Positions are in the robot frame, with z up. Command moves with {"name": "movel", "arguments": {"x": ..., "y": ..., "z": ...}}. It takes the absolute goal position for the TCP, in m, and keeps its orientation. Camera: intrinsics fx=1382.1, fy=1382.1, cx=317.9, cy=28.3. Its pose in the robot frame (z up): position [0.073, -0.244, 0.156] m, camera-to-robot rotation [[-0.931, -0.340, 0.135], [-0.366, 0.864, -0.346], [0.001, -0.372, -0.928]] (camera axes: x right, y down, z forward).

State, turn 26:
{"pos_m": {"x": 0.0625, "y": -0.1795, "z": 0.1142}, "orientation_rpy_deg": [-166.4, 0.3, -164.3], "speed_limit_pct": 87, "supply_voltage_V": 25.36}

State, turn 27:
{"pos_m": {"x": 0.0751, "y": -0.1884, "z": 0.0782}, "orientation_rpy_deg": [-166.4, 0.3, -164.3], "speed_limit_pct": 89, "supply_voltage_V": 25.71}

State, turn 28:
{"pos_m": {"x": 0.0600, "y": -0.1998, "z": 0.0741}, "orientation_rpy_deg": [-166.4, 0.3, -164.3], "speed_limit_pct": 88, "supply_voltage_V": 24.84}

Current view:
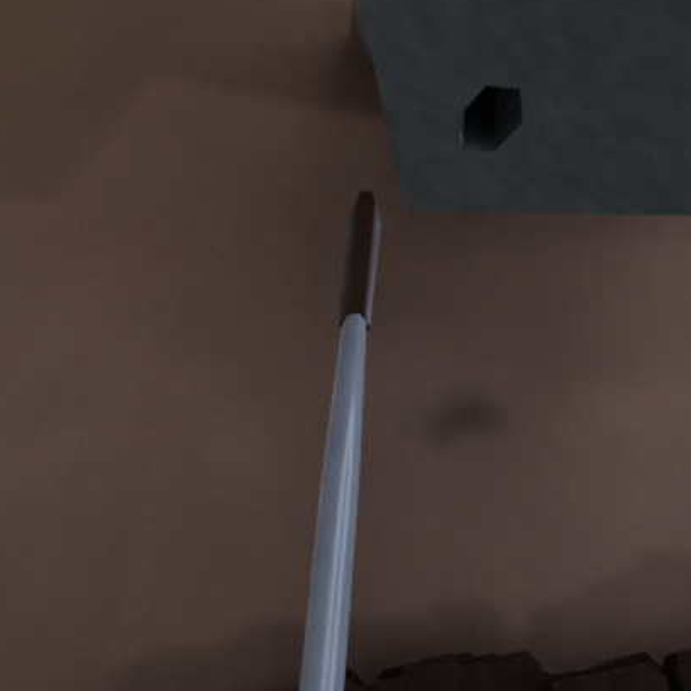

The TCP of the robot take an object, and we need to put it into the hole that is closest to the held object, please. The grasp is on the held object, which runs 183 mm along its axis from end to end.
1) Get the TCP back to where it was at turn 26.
{"name": "movel", "arguments": {"x": 0.0625, "y": -0.1795, "z": 0.1142}}
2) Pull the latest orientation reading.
[-166.4, 0.3, -164.3]
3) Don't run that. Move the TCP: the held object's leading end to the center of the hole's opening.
{"name": "movel", "arguments": {"x": 0.0534, "y": -0.2105, "z": 0.0716}}
